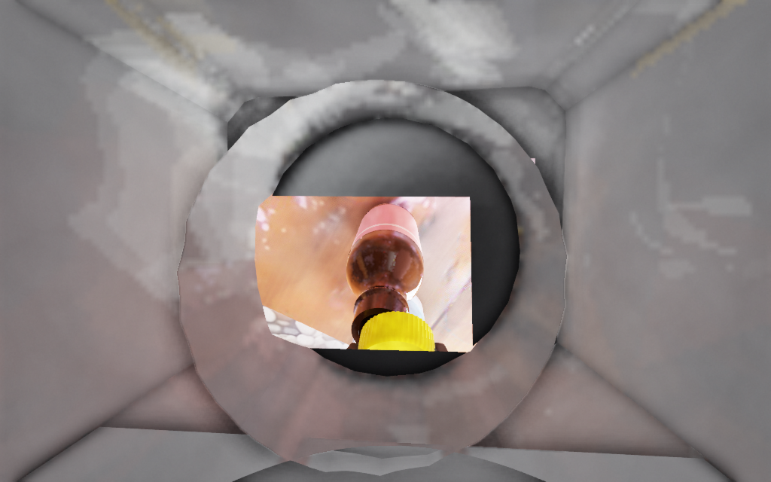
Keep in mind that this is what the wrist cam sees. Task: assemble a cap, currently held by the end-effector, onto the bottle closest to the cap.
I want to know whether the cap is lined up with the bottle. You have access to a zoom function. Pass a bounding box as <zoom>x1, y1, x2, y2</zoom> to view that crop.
<zoom>310, 270, 460, 420</zoom>
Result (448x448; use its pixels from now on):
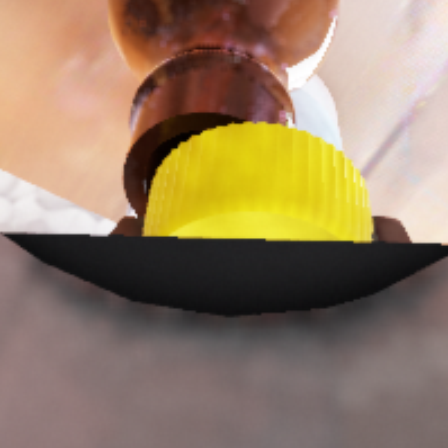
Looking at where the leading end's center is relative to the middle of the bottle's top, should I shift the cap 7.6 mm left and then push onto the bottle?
Not yet. Tilt the cap's back end 6 degrees towards the camera, pivoting on its leading end. Then make that move, and slide it straight on.
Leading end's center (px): (259, 204)
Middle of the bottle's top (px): (207, 182)
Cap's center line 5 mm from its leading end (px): (258, 233)
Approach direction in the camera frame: [0.04, -0.38, 0.92]
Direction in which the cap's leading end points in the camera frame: [0.06, -0.47, 0.88]
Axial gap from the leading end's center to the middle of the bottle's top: 4.4 mm
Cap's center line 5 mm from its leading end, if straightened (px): (259, 230)
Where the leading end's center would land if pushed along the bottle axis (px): (259, 183)
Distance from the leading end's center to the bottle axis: 7.6 mm
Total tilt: 6 degrees
